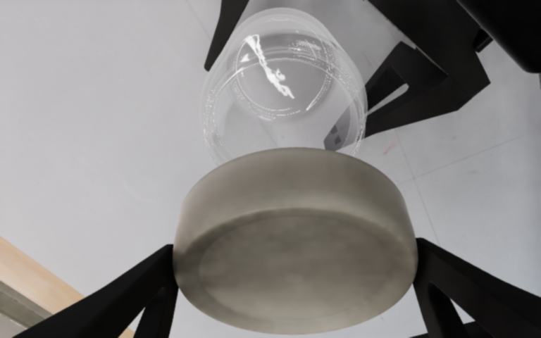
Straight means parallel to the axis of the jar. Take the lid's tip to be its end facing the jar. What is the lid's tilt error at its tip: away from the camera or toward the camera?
The tip is off by 7° toward the camera.

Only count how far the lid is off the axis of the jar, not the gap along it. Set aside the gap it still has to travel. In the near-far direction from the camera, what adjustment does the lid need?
Move it nearer the camera.

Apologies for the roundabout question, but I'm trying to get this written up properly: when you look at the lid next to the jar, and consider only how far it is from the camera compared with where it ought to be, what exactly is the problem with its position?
It's too far from the camera

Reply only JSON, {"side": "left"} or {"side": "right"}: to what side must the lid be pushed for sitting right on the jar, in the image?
{"side": "left"}

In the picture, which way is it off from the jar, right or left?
right

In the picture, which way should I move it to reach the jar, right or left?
left
